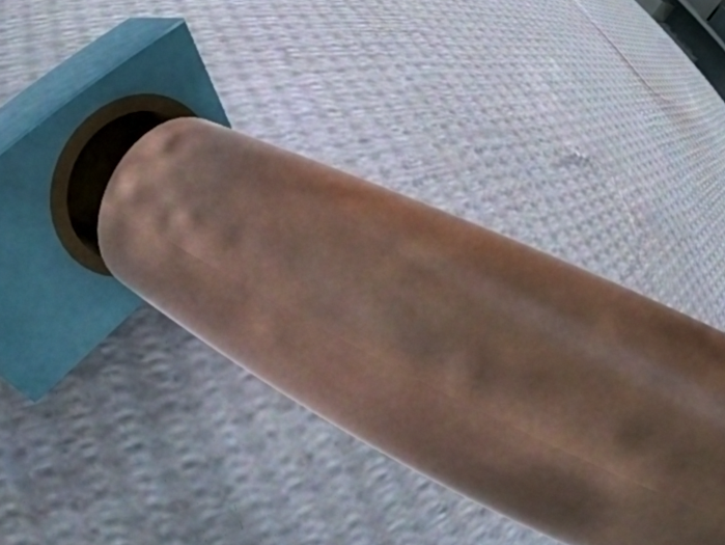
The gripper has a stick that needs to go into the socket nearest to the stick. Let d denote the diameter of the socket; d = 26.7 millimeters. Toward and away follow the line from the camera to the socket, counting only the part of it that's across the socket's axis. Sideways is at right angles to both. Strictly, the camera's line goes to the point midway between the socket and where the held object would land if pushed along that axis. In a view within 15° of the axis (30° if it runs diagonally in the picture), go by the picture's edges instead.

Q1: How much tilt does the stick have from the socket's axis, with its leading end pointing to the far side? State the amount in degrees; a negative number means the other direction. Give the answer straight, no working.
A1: -12
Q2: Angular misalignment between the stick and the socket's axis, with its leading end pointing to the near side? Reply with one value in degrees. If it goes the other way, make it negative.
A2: 12
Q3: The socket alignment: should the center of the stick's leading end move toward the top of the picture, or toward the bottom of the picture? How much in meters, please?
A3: down, 0.0003 m
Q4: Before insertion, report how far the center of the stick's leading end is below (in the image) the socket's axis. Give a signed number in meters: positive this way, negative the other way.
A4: -0.0003
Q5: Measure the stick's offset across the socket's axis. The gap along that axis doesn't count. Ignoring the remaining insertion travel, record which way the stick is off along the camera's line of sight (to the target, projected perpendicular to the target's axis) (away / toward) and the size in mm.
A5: Toward, 3.5 mm
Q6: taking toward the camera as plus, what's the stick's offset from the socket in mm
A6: +3.5 mm
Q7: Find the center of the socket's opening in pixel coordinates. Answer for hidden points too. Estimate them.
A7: (140, 189)
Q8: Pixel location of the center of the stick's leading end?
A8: (169, 204)
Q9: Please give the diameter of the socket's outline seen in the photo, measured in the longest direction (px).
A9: 157 px
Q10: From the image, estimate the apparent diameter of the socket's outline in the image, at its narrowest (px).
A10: 129 px
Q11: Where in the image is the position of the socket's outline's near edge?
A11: (79, 153)
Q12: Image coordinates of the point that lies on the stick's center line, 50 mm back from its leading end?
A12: (512, 377)
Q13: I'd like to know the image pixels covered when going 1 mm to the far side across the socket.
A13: 4.8
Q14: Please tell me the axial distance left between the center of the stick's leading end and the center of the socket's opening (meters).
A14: 0.0136 m
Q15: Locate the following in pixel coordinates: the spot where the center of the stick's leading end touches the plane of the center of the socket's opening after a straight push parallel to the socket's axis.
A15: (126, 178)
